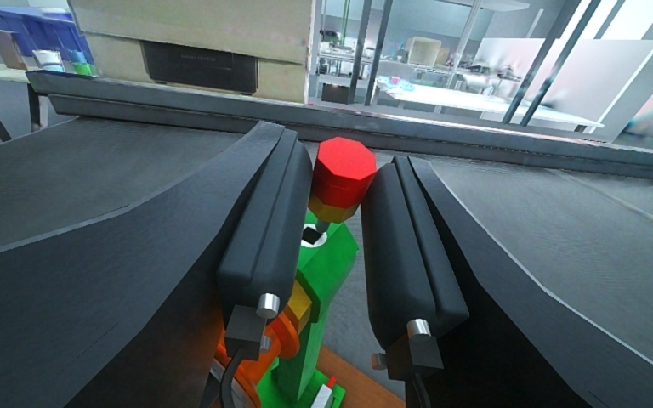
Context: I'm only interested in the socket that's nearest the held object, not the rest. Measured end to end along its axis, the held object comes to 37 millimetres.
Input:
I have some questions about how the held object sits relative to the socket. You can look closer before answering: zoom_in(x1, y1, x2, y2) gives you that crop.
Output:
zoom_in(270, 150, 390, 270)
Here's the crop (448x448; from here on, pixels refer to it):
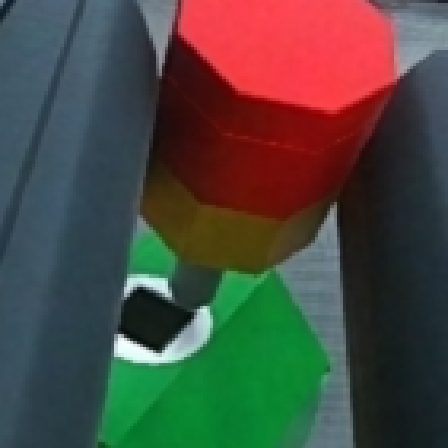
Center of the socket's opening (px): (148, 317)
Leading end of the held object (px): (188, 297)
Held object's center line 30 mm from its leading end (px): (264, 94)
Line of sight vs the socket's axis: 48 degrees
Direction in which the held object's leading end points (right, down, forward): [-0.21, 0.61, 0.76]
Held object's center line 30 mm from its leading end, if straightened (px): (230, 29)
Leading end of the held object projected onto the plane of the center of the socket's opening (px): (187, 308)
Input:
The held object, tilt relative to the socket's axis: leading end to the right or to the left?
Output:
Left
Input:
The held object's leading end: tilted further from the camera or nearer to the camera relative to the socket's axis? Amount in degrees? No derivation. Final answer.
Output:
Further, 16 degrees
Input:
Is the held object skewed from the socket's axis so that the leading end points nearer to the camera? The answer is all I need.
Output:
No
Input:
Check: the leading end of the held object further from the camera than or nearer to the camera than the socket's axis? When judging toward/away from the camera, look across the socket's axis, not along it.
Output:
Further
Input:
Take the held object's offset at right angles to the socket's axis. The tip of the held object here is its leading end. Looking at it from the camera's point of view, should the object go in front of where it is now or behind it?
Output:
front
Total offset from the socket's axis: 4.3 mm
